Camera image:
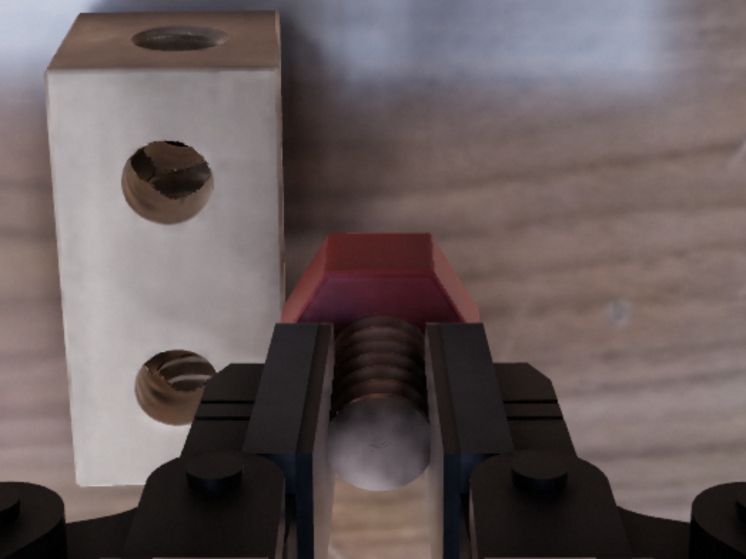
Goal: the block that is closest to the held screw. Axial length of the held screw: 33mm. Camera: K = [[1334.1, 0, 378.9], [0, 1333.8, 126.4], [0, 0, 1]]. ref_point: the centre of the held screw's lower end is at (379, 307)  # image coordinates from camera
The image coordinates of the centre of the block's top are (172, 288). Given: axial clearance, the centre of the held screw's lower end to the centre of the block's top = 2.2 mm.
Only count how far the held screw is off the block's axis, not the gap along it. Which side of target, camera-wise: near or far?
Far.
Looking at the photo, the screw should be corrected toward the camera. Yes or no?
Yes
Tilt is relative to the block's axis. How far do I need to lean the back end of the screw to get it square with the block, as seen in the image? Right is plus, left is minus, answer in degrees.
4°
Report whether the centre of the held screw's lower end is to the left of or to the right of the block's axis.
right
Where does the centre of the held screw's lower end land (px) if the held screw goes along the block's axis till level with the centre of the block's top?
(378, 300)
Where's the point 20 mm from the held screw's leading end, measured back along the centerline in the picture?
(379, 388)
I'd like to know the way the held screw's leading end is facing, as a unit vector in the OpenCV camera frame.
[0.00, -0.35, 0.94]
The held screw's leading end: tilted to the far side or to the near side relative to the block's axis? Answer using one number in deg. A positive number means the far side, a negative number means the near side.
-2
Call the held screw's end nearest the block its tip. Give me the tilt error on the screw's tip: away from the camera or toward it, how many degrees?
Toward the camera, 2°
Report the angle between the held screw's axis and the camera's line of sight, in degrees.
28
